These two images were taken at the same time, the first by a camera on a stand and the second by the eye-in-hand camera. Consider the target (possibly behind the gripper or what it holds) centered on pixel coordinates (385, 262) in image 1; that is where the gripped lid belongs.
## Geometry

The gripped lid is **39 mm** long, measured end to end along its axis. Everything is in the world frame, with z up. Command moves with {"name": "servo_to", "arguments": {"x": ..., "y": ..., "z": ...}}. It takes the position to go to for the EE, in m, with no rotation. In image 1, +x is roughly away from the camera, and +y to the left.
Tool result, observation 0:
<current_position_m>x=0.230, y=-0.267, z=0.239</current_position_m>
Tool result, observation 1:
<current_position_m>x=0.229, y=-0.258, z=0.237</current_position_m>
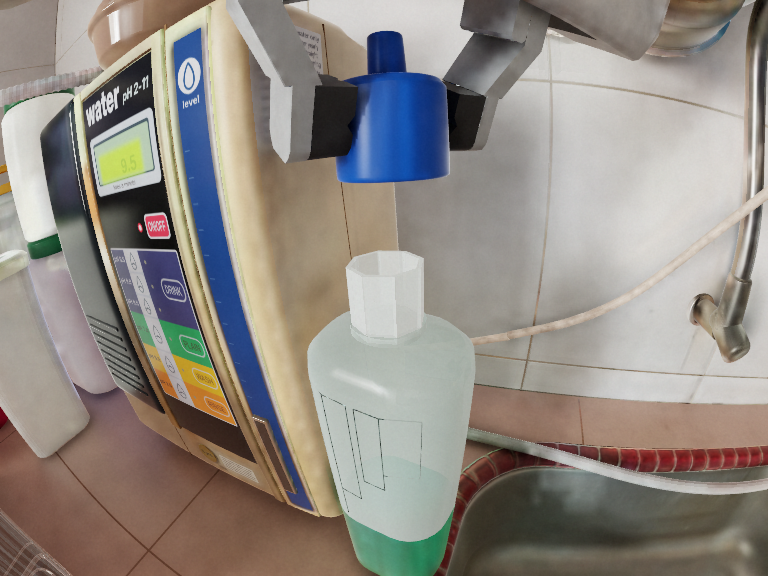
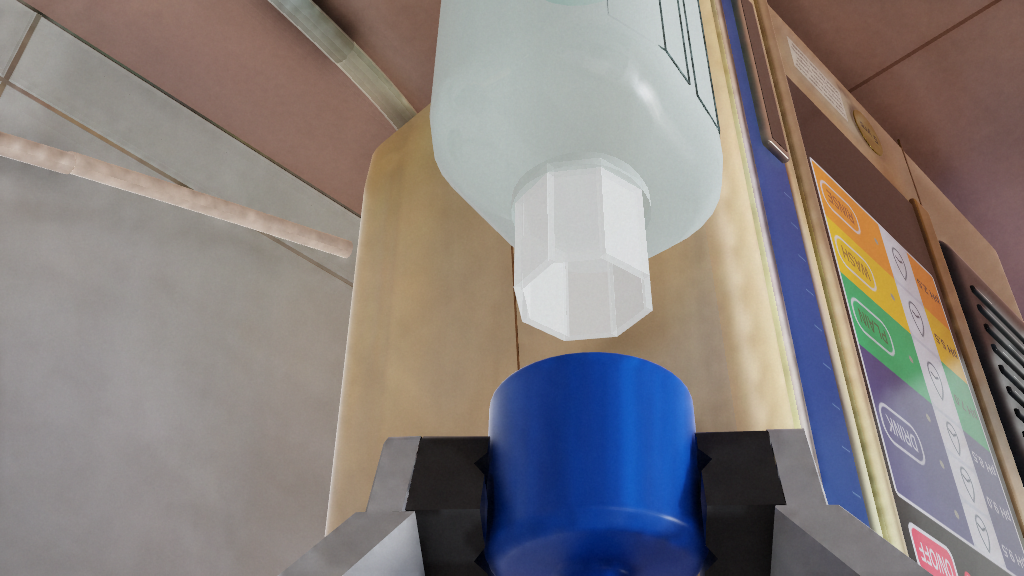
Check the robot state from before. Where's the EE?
x=0.229, y=-0.258, z=0.237
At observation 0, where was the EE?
x=0.230, y=-0.267, z=0.239
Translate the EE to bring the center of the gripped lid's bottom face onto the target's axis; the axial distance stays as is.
{"name": "servo_to", "arguments": {"x": 0.236, "y": -0.255, "z": 0.237}}
